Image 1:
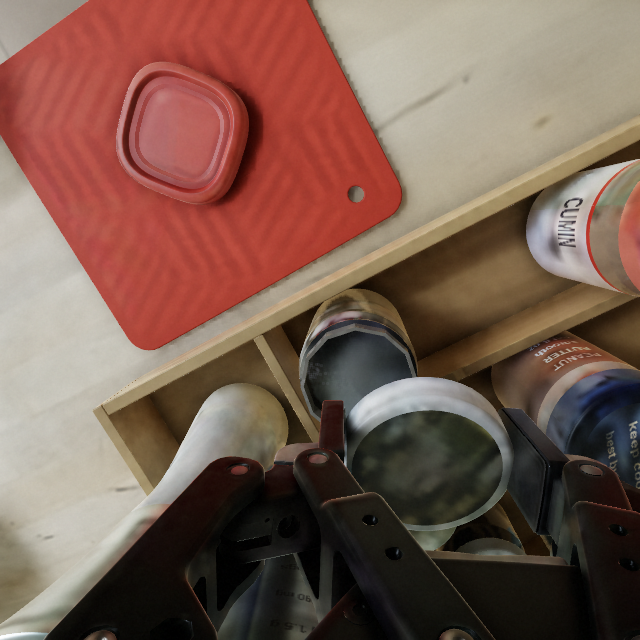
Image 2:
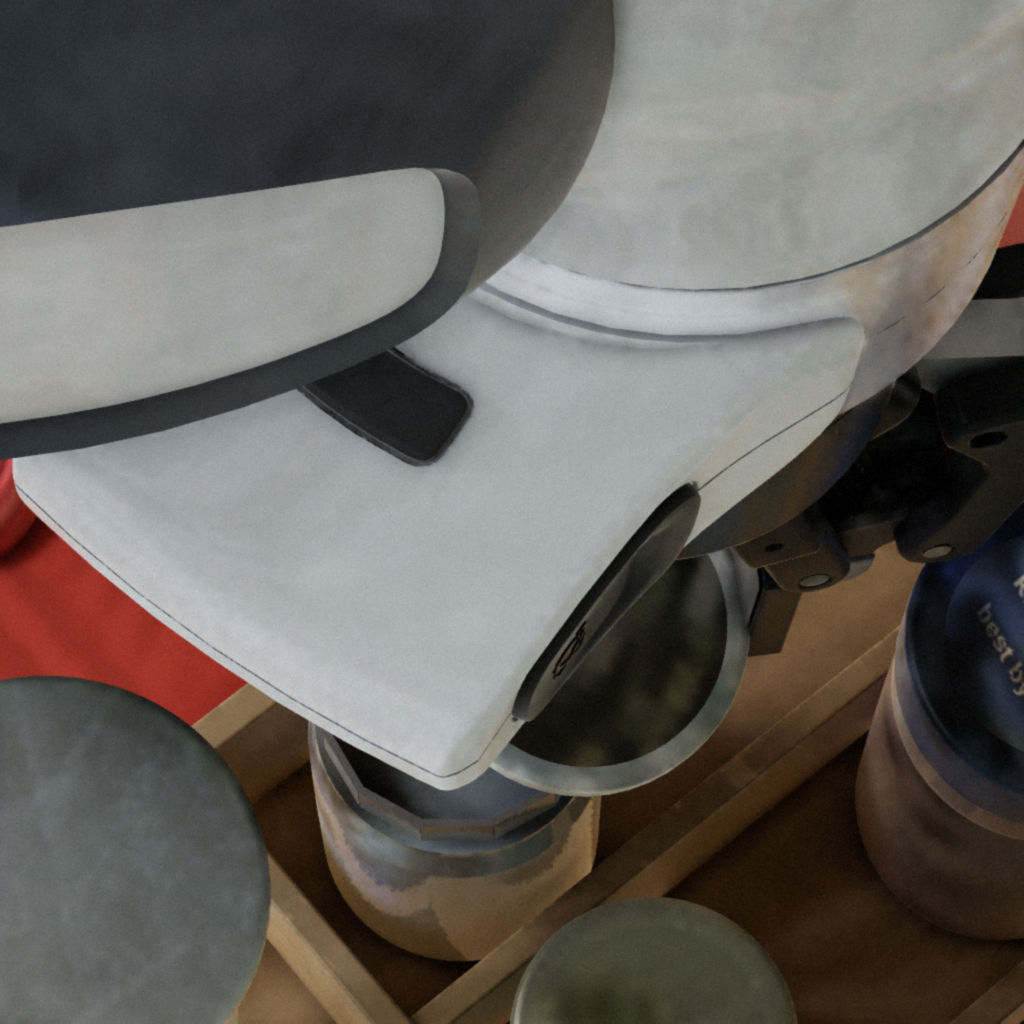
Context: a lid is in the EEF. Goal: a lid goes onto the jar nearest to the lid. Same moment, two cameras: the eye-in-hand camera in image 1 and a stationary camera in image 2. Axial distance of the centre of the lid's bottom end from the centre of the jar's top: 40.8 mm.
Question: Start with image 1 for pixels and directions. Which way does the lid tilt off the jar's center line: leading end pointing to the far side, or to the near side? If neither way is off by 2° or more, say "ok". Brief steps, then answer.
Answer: If it were straight, the lid would be seen about 27° from end-on
It's seen about 41° from end-on
Its back end leans 41 - 27 = 14° to the far side, so its leading end points to the near side
Answer: near side
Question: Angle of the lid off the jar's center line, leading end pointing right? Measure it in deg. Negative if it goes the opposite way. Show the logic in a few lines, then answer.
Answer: Leading end at [420, 445]
10 mm back along its center line: [424, 467]
If it were straight, that would be at [425, 460]
The difference has a component of 1.4 px left
At about 3.23 px/mm, that's 1.4 / 3.23 = 0.4 mm
Its back end leans asin(0.4 / 10) = 2° that way, so its leading end points right
Answer: 2
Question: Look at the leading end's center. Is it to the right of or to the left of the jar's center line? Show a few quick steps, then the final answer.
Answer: Leading end at [420, 445], jar at [358, 384]
Gap along the axis ≈ 40.8 mm
Pushed straight on, it lands at [407, 400]
Its miss has a component of 45.3 px right
Scale that way ≈ 2.41 px/mm
Offset = 45.3 / 2.41 = 18.8 mm
Answer: right
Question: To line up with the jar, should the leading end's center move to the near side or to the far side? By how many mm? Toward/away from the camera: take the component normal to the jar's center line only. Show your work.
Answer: Image 1: leading end at [420, 445], jar at [358, 384]
Image 2: leading end at [580, 631], jar at [456, 698]
Let g be the gap along the axis, d the offset away from image 1's camera, and s the offset to the right in image 1
s ≈ 18.8 mm
In image 1 it looks 20.6 mm out along the axis: 0.33 g + 0.93 d - 0.13 s = 20.6
In image 2 it looks 10.1 mm out along the axis: 0.33 g - 0.89 d + 0.3 s = 10.1
Solving: g = 41.1 mm, d = 10.2 mm
Answer: near side, 10.2 mm
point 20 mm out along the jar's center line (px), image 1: [358, 402]
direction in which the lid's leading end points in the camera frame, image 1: [0.07, -0.43, 0.90]
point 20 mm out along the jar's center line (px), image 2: [454, 659]
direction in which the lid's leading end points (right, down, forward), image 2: [-0.05, 0.15, 0.99]
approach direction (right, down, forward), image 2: [0.00, 0.38, 0.92]
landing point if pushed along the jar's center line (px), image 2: [576, 712]
